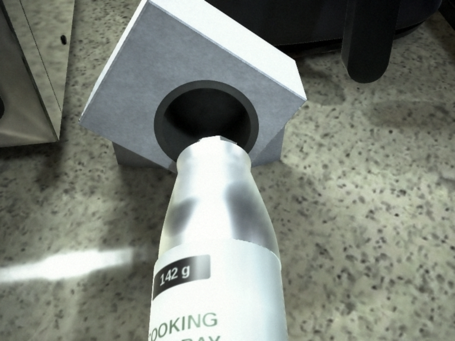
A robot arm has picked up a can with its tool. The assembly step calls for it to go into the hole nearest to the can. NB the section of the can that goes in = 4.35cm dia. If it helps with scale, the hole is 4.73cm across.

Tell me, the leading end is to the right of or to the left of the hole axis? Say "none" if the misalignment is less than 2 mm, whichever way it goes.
Right
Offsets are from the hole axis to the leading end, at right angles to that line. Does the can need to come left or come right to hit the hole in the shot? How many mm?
Left, 4.7 mm
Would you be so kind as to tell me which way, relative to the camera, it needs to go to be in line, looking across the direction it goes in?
Toward the camera
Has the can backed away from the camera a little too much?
Yes
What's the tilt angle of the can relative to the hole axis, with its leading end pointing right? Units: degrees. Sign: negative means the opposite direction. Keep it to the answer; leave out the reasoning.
-1.1
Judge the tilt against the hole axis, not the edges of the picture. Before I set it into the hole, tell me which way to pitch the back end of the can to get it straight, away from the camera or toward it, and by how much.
Toward the camera by 12.5°
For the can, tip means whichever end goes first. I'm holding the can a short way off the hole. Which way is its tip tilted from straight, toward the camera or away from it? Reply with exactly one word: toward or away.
toward
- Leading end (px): (214, 152)
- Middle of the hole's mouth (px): (206, 128)
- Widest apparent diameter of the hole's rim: 89 px
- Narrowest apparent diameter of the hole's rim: 77 px
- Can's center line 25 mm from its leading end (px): (215, 191)
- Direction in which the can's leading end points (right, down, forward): [-0.03, -0.77, 0.64]
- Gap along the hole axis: 11.3 mm
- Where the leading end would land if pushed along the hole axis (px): (215, 140)
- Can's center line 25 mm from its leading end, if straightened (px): (214, 183)
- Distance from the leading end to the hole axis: 8.6 mm
